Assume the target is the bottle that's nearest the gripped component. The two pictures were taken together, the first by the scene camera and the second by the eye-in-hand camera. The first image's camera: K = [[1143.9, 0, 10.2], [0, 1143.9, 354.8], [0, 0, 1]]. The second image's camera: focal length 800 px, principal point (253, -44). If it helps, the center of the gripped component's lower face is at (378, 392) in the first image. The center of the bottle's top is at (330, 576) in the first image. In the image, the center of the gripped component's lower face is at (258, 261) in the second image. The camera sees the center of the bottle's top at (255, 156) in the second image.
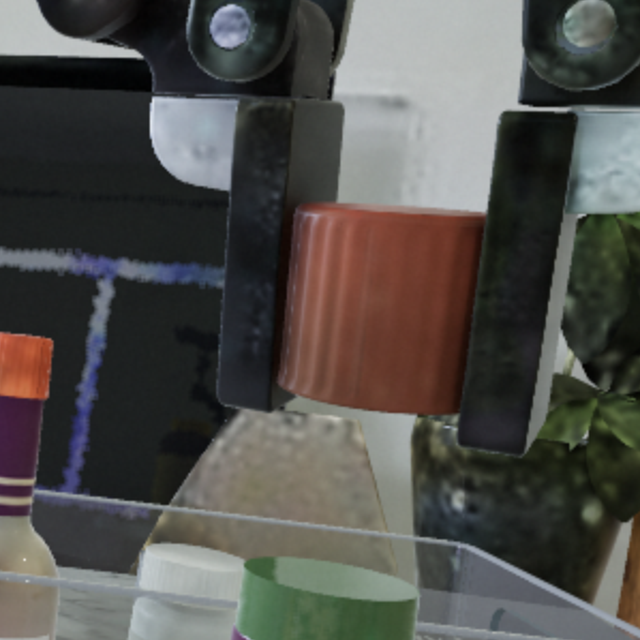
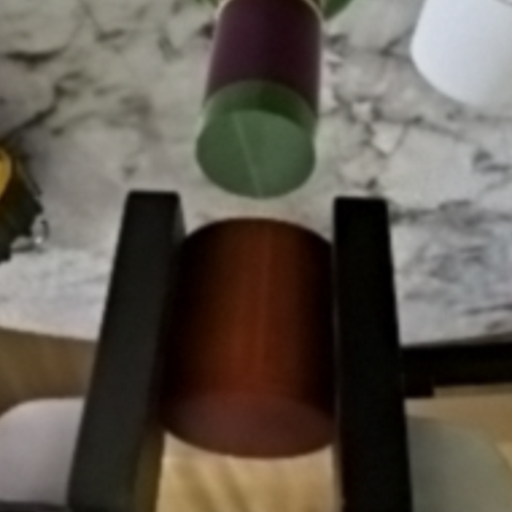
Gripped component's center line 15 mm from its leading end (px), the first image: (393, 267)
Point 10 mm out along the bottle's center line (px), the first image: (341, 494)
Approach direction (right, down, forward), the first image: [-0.12, 0.99, 0.04]
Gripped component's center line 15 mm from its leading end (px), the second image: (252, 370)
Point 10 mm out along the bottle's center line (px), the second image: (250, 202)
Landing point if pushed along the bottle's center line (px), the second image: (269, 148)
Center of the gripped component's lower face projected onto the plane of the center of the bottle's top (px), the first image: (354, 578)
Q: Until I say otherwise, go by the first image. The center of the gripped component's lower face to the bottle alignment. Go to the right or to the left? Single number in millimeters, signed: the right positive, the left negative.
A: -2.7
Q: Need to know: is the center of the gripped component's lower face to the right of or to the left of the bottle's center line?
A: Right
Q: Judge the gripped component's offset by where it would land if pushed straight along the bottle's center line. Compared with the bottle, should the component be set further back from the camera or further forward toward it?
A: Further forward
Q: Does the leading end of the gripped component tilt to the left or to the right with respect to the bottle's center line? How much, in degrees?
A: Right, 1 degree
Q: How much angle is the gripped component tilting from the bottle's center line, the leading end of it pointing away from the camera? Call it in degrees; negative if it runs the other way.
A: 9
